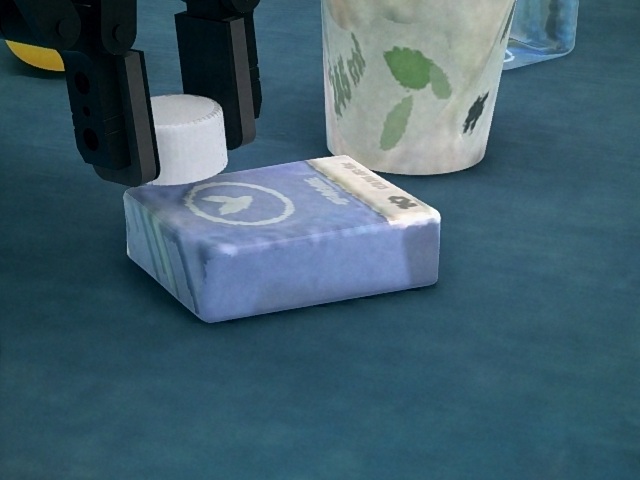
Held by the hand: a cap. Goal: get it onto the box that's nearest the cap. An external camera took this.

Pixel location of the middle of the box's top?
(280, 198)

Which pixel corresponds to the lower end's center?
(174, 166)

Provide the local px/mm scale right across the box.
3.5

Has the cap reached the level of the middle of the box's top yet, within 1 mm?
No

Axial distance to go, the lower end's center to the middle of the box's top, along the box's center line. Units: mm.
8.3 mm

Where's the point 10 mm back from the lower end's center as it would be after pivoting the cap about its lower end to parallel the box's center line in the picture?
(175, 132)

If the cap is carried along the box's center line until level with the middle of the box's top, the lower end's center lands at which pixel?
(174, 194)
